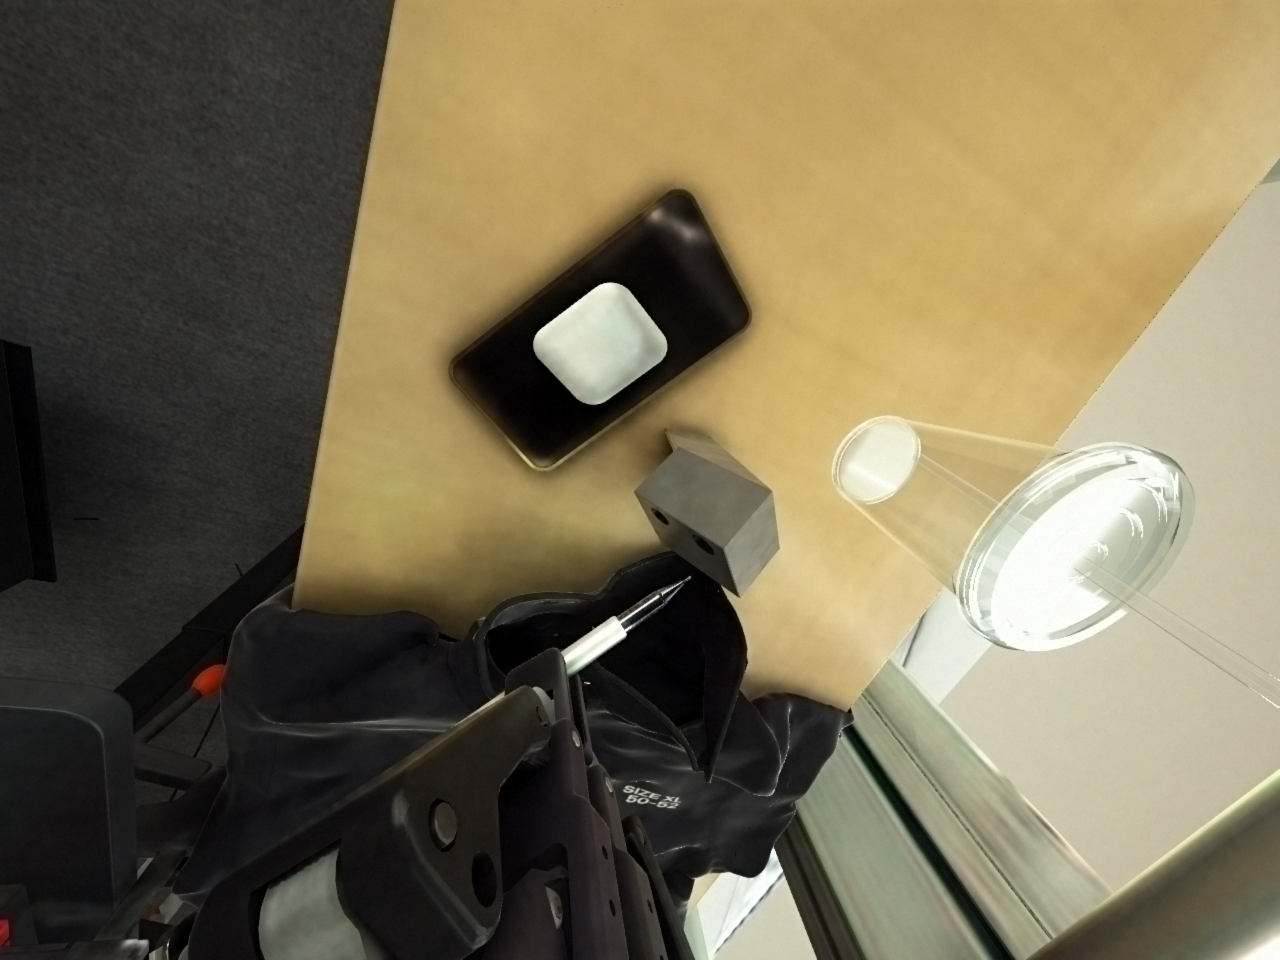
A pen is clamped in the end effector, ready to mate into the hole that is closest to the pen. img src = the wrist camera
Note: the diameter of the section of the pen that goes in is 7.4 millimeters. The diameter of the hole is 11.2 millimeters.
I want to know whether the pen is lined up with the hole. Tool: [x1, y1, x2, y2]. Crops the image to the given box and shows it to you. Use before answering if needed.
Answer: [600, 480, 760, 640]
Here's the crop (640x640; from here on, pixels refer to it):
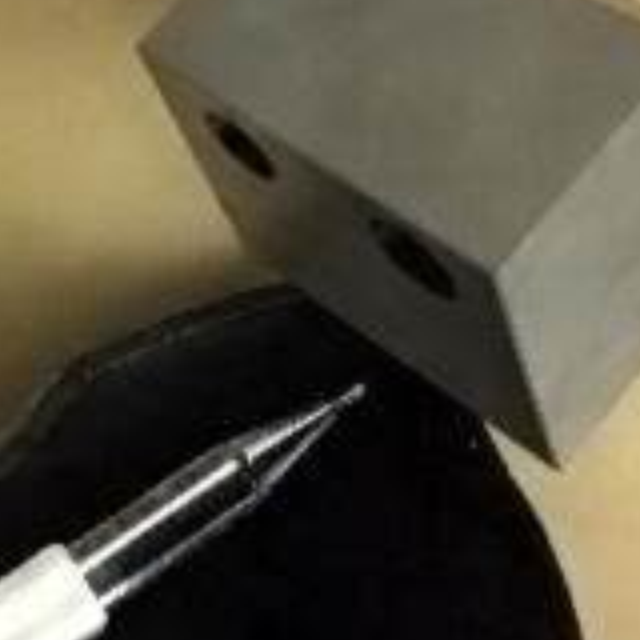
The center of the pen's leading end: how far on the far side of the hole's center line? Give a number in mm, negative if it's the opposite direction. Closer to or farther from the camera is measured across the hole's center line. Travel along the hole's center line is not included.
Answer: -5
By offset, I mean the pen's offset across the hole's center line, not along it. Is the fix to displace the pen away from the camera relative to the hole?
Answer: Yes
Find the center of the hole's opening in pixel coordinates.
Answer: (413,259)
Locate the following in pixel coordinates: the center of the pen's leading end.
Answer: (362,387)
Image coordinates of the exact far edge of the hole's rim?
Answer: (404,270)
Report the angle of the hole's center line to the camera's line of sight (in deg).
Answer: 74°
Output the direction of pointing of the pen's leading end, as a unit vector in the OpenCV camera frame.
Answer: [0.83, -0.51, 0.23]
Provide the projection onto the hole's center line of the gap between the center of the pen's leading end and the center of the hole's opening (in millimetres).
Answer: 16 mm
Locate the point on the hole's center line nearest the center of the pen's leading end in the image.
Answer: (321,363)
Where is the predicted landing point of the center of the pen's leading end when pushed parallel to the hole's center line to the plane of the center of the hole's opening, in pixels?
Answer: (455,278)
